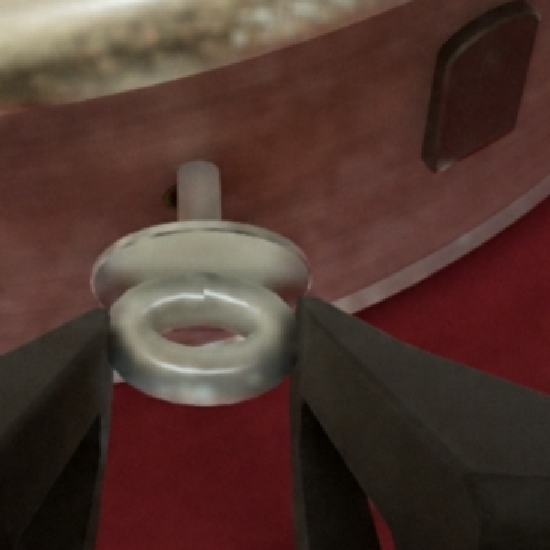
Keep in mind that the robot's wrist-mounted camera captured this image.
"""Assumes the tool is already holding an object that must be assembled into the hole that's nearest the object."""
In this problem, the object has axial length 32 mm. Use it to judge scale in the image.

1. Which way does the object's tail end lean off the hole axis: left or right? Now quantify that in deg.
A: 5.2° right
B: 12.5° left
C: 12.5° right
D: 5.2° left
B
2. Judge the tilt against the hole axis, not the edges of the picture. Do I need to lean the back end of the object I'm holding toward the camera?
No.
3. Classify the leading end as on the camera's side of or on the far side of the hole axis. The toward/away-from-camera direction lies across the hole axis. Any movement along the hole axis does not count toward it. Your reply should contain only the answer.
Camera's side
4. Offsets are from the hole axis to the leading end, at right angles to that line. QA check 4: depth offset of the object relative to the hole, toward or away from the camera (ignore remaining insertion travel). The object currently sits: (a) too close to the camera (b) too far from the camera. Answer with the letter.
a
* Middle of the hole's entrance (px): [190, 196]
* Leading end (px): [198, 172]
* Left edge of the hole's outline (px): [168, 202]
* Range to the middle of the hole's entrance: 15.2 cm
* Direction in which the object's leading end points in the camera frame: [-0.03, -0.80, 0.60]
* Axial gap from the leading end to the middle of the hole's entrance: 1.3 mm
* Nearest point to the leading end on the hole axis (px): [192, 204]
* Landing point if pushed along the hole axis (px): [196, 164]
